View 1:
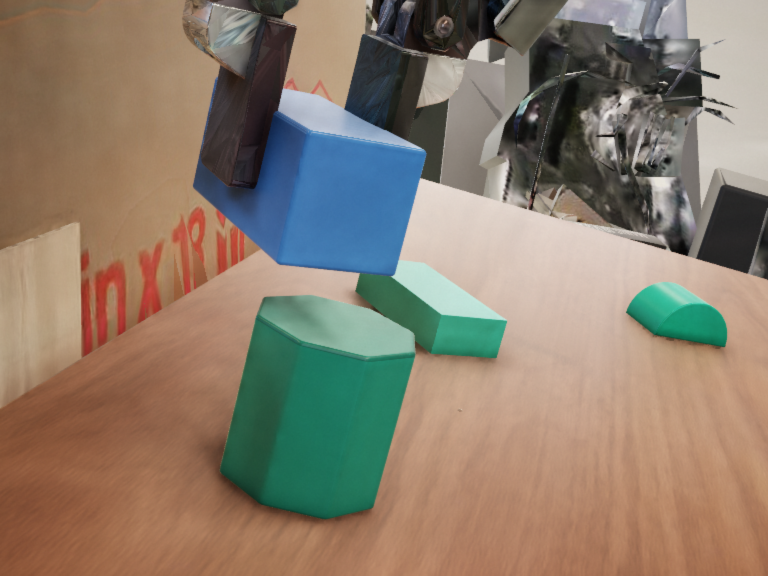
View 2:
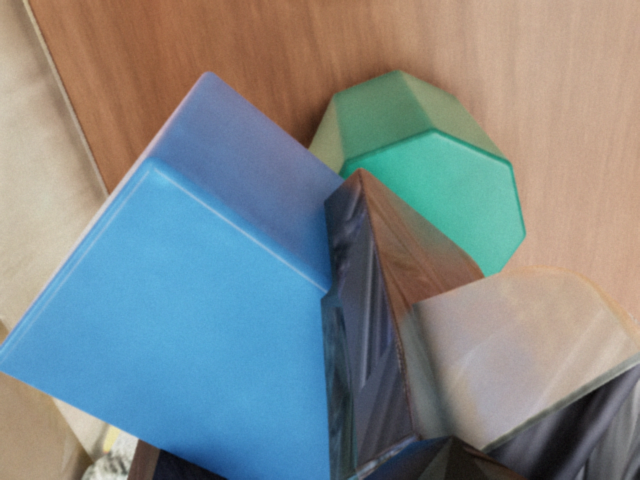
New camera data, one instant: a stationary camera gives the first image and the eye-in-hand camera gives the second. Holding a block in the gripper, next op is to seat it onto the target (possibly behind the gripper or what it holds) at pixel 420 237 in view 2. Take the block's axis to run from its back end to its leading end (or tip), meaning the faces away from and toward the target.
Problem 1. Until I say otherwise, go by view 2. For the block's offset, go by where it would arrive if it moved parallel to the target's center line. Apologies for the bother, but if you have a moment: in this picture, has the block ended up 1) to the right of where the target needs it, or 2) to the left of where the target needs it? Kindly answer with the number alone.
2

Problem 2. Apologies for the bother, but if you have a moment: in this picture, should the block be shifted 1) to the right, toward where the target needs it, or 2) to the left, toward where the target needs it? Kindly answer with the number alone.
1

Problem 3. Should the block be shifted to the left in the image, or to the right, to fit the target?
It should be shifted to the right.

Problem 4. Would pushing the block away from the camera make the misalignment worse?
No

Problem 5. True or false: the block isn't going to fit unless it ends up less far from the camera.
False

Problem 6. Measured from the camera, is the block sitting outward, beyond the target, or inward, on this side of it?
Inward
